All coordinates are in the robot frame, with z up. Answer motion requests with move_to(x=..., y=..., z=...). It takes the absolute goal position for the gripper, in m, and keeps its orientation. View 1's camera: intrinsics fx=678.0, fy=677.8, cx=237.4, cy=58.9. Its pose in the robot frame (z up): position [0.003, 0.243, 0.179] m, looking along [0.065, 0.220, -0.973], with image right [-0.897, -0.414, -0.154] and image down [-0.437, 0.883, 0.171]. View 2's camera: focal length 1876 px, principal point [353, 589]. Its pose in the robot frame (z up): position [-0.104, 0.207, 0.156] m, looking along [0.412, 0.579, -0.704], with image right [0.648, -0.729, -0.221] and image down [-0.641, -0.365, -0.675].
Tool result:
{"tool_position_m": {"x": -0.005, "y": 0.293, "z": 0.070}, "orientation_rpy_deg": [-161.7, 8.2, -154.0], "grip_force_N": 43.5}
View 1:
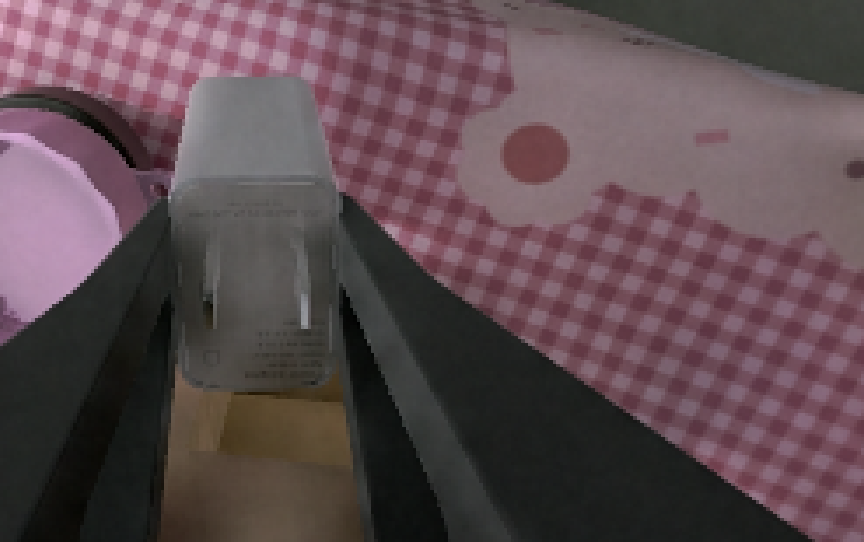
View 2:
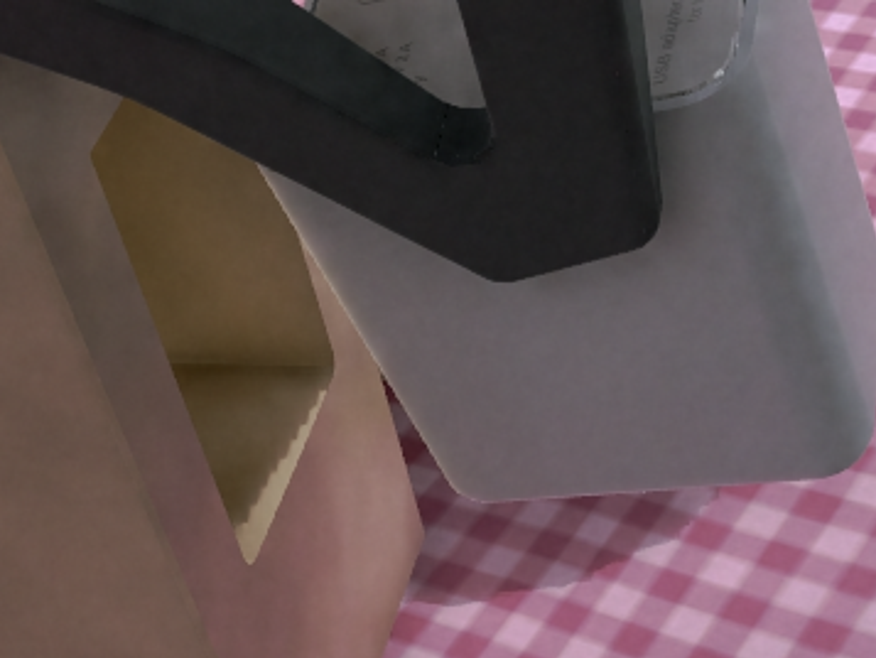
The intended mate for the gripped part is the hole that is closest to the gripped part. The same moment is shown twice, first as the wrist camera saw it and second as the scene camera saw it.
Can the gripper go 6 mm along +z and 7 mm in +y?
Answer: move_to(x=-0.005, y=0.300, z=0.076)
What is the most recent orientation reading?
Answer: [-161.7, 8.2, -154.0]
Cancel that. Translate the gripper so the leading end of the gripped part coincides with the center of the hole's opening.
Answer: move_to(x=-0.016, y=0.301, z=0.072)
